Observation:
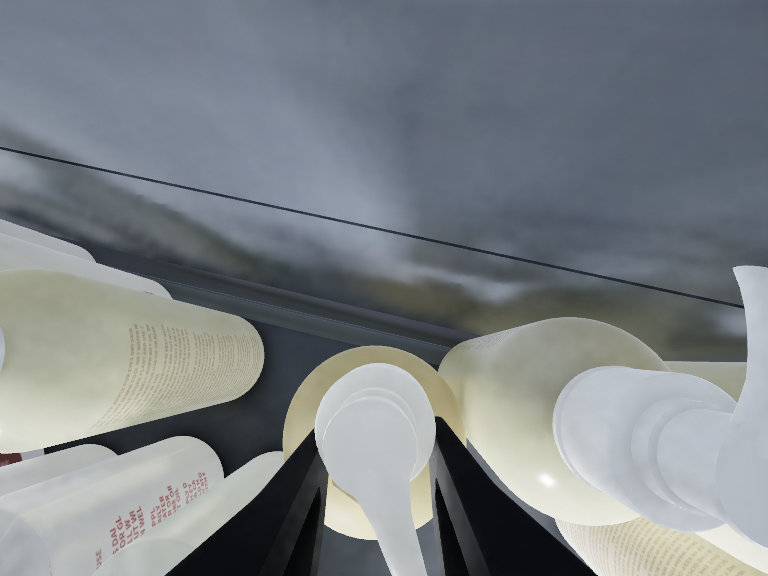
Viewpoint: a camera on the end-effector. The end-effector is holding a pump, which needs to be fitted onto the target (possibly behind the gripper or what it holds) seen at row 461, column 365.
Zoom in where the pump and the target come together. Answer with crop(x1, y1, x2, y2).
crop(210, 246, 540, 576)
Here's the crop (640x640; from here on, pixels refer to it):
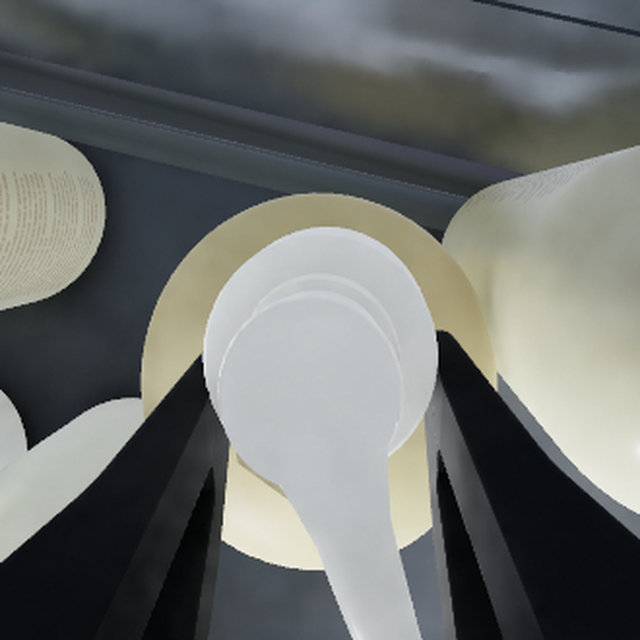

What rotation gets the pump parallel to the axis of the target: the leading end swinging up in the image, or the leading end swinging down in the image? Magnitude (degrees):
Down, 1 degree

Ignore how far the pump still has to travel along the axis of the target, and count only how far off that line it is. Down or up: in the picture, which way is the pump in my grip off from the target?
up

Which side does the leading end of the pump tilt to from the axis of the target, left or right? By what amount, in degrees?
Left, 1 degree

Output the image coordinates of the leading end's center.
[326, 328]

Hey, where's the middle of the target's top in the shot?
[302, 417]

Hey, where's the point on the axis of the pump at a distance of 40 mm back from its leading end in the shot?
[308, 393]

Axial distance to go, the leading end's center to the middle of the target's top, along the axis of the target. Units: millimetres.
Unclear from nearly end-on: about 5 to 19 mm. A look from the side would help.

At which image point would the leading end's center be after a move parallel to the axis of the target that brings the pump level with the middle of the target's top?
[330, 319]

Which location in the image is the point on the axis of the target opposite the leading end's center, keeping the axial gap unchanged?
[295, 435]

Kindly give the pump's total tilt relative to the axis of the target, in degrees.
1 degree
